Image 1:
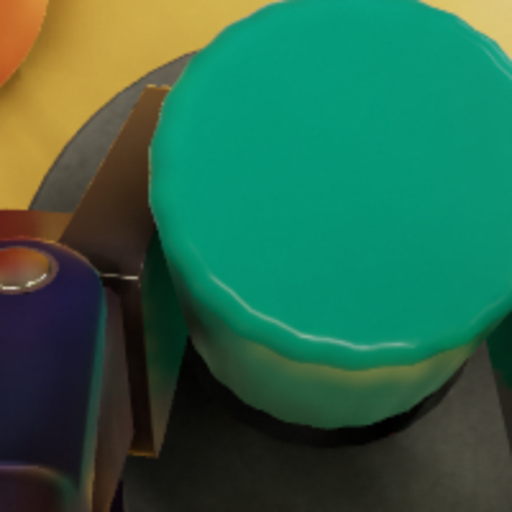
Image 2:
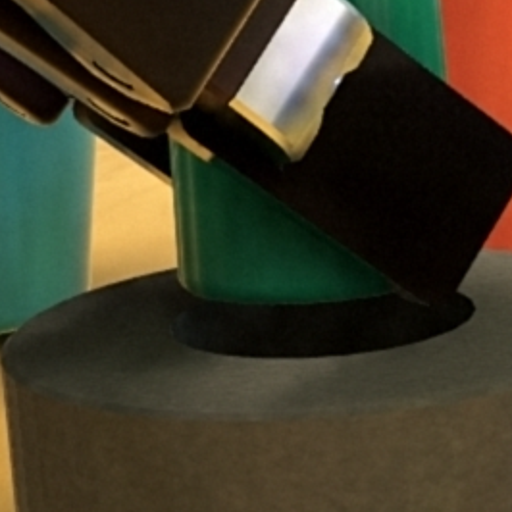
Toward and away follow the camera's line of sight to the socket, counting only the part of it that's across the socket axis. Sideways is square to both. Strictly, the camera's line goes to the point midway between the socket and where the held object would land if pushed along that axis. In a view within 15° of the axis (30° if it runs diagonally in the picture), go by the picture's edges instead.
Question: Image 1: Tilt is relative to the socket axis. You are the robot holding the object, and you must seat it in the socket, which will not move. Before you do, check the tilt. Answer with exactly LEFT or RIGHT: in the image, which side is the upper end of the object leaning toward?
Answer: LEFT
